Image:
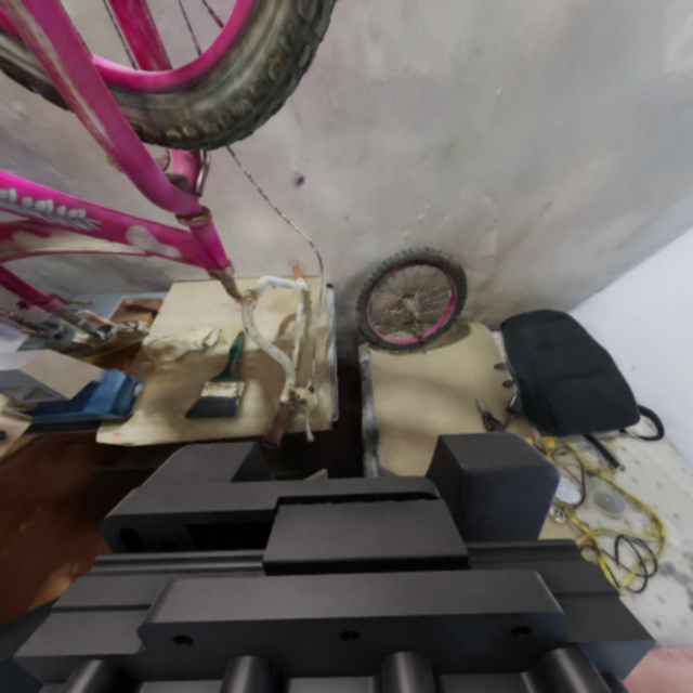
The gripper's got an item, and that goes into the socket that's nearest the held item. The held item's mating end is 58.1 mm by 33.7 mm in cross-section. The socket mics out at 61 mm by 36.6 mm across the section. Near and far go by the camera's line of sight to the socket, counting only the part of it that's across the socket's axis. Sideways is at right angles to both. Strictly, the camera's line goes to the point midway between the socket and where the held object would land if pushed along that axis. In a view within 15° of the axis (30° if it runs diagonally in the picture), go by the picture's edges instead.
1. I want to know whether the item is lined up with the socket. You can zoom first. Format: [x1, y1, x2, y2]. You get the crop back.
[0, 340, 110, 450]
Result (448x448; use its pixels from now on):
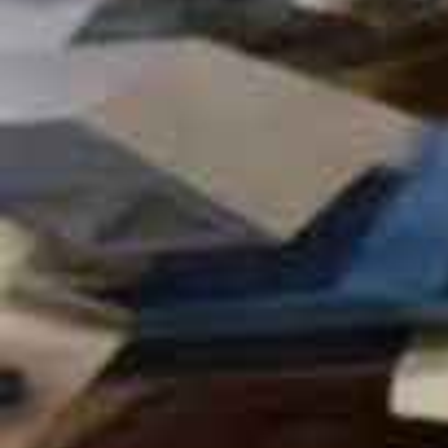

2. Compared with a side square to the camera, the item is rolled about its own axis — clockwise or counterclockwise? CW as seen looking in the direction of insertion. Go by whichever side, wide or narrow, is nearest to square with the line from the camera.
Clockwise

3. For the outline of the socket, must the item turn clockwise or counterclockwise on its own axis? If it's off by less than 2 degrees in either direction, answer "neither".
Clockwise

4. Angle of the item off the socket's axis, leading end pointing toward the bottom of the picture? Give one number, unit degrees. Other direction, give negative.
-7

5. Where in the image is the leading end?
(41, 288)

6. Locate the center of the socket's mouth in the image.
(113, 214)

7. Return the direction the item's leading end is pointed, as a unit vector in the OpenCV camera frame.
[-0.11, -0.75, 0.66]

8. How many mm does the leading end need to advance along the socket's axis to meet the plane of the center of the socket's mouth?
36.4 mm

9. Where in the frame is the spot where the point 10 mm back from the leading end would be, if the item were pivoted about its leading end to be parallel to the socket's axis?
(10, 312)

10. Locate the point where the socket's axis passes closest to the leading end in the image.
(9, 293)

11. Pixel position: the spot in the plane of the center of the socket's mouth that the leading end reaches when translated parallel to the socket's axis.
(143, 209)
